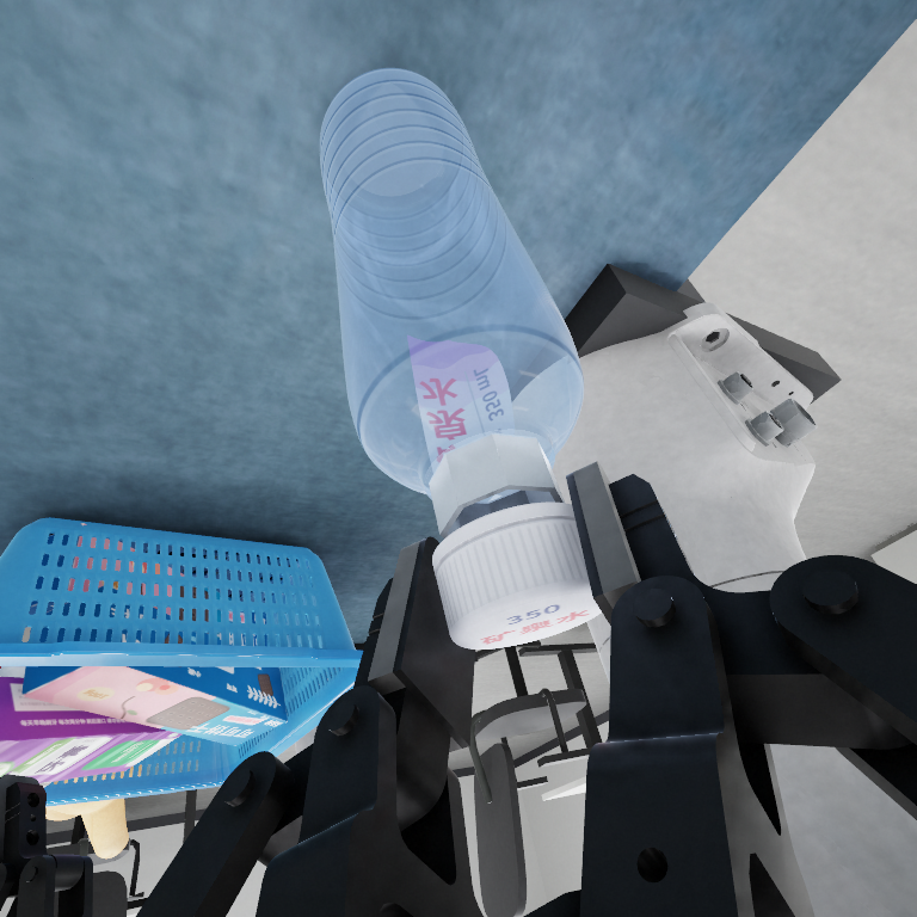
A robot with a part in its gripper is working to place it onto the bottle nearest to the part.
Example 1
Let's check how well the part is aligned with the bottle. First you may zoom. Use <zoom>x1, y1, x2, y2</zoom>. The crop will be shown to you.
<zoom>380, 400, 630, 650</zoom>
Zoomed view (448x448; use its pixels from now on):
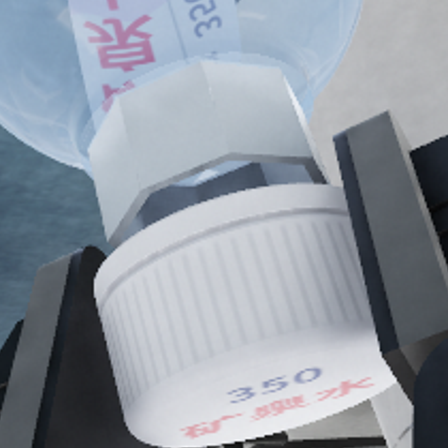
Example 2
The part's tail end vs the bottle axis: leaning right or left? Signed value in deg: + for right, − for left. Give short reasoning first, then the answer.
Leading end at (233, 255)
10 mm back along its center line: (259, 337)
If it were straight, that would be at (257, 335)
The difference has a component of 0.4 px right
At about 9.18 px/mm, that's 0.4 / 9.18 = 0.0 mm
Its tail end leans asin(0.0 / 10) = 0° that way
So: 0
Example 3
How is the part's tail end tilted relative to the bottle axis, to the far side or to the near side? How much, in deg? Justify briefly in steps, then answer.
Leading end at (233, 255)
10 mm back along its center line: (259, 337)
If it were straight, that would be at (257, 335)
The difference has a component of 3.2 px to the far side
At about 3.57 px/mm, that's 3.2 / 3.57 = 0.9 mm
Its tail end leans asin(0.9 / 10) = 5° that way, so its leading end points to the near side
So: 5° to the far side
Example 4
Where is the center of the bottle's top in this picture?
(223, 219)
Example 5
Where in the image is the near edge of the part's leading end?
(216, 196)
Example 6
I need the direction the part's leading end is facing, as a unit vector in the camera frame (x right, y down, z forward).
[-0.23, -0.82, 0.52]
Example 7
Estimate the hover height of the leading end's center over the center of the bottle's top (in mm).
4.9
